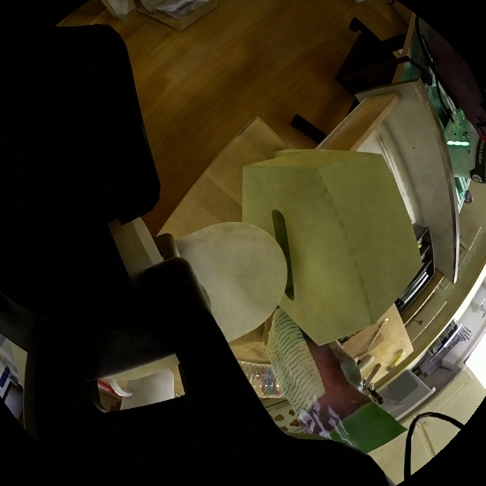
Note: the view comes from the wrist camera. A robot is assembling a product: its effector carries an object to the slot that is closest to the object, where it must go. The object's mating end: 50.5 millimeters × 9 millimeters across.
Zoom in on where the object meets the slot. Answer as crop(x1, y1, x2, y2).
crop(160, 120, 370, 330)
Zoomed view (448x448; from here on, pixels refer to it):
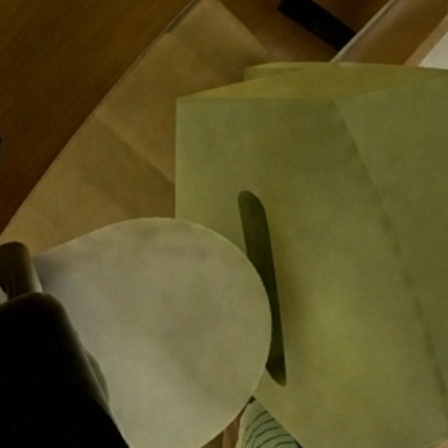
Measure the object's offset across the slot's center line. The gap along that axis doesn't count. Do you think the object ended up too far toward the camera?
Yes
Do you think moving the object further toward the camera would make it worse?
Yes
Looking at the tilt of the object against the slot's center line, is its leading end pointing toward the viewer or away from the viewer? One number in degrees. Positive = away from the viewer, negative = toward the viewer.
1
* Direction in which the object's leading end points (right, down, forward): [0.88, -0.39, 0.29]
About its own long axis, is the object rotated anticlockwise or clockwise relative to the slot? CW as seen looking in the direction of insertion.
Anticlockwise
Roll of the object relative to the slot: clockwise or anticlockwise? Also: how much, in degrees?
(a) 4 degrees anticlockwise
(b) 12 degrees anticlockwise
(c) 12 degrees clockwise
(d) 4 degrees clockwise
a
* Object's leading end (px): (265, 300)
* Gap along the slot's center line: 5.2 mm
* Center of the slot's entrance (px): (266, 300)
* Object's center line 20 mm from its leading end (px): (175, 346)
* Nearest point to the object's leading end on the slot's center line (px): (246, 310)
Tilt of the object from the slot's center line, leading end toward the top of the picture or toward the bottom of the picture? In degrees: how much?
1 degree up
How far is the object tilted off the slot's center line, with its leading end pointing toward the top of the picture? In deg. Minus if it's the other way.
1
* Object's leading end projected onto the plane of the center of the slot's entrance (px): (285, 290)
